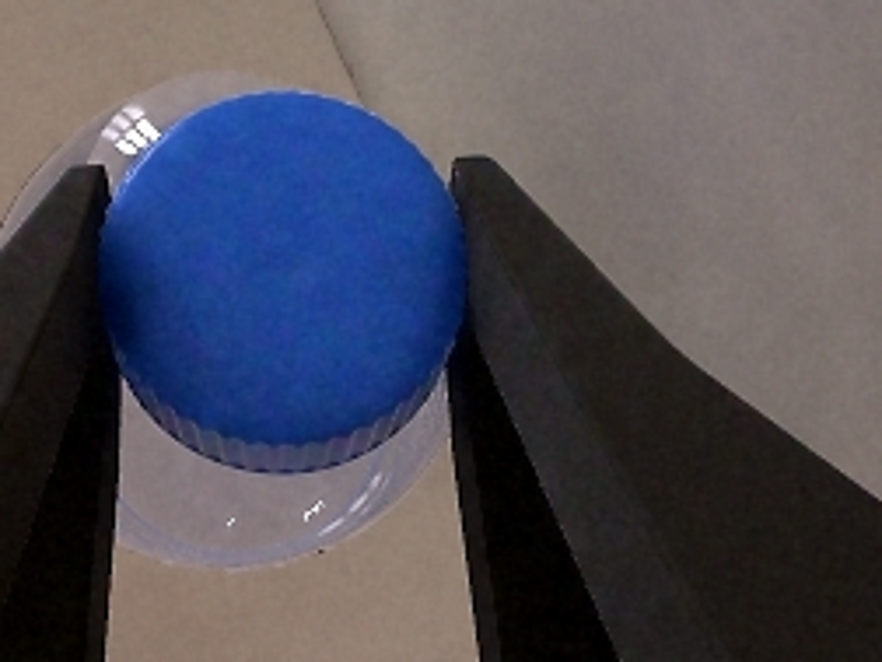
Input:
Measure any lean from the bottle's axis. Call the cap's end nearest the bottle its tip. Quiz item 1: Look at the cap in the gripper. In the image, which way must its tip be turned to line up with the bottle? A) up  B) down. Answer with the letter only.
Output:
A
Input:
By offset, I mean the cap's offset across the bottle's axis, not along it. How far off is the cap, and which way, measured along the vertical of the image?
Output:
11 mm toward the bottom
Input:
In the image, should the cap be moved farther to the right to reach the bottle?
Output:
No
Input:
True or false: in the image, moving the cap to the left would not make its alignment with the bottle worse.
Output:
True
